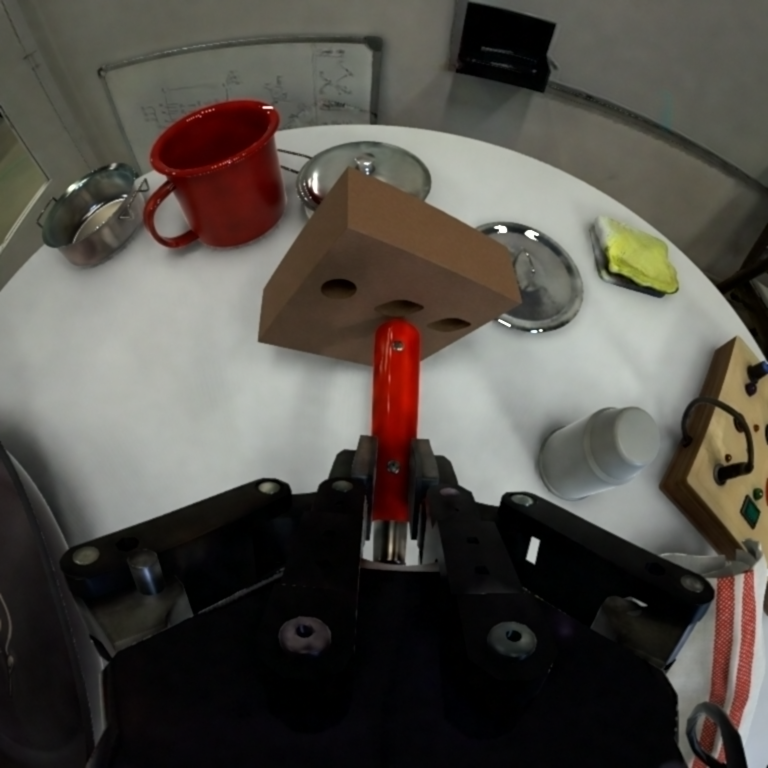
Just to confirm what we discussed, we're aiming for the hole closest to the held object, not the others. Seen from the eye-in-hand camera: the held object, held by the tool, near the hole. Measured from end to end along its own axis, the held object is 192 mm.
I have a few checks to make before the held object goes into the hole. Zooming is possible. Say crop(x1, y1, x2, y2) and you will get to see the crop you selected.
crop(290, 280, 520, 510)
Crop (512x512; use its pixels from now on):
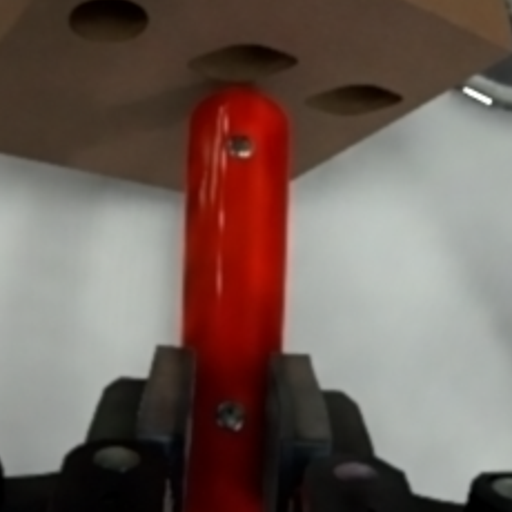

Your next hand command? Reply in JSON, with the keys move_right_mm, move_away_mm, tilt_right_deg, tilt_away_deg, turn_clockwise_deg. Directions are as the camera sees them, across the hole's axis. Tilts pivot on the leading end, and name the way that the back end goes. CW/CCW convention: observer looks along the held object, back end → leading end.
{"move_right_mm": 0.8, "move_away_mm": -8.8, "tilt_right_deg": 5, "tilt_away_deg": 6, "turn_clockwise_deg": 0}

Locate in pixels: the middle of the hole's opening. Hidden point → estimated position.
(242, 63)

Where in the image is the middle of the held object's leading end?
(240, 92)

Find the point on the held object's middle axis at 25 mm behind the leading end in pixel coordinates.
(237, 202)

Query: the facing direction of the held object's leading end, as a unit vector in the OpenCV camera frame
[0.05, -0.89, 0.45]

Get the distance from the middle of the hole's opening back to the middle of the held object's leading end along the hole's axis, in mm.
1.4 mm

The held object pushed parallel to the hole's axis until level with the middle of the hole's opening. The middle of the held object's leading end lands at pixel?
(240, 86)

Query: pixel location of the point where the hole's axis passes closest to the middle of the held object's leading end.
(243, 69)
